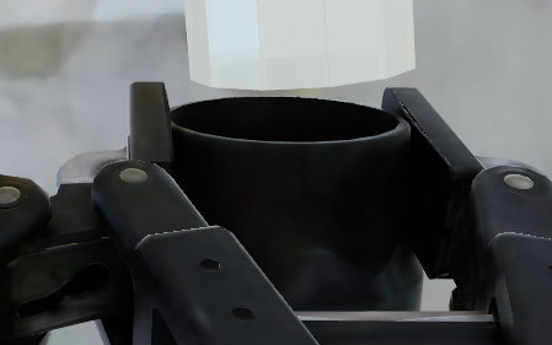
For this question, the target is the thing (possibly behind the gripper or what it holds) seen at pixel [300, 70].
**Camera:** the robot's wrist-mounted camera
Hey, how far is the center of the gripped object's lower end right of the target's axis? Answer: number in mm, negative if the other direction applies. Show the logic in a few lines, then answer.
Leading end at (281, 115), target at (300, 70)
Gap along the axis ≈ 8.5 mm
Pushed straight on, it lands at (278, 71)
Its miss has a component of 22.6 px left
Scale that way ≈ 5.39 px/mm
Offset = 22.6 / 5.39 = 4.2 mm
Answer: -4.2
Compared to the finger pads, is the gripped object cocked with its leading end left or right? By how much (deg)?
left, 1 degree
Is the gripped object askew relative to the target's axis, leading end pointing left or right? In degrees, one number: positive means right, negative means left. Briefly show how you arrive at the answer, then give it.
Leading end at (281, 115)
30 mm back along its center line: (278, 266)
If it were straight, that would be at (291, 266)
The difference has a component of 12.6 px left
At about 5.19 px/mm, that's 12.6 / 5.19 = 2.4 mm
Its back end leans asin(2.4 / 30) = 5° that way, so its leading end points right
Answer: 5
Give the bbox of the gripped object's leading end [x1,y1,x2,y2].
[158, 94, 410, 144]
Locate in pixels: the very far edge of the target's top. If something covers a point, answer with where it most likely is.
(298, 55)
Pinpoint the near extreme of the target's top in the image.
(303, 89)
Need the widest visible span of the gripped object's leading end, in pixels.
253 px
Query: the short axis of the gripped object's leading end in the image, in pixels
50 px
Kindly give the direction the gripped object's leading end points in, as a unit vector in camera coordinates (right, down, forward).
[-0.01, -0.99, -0.14]
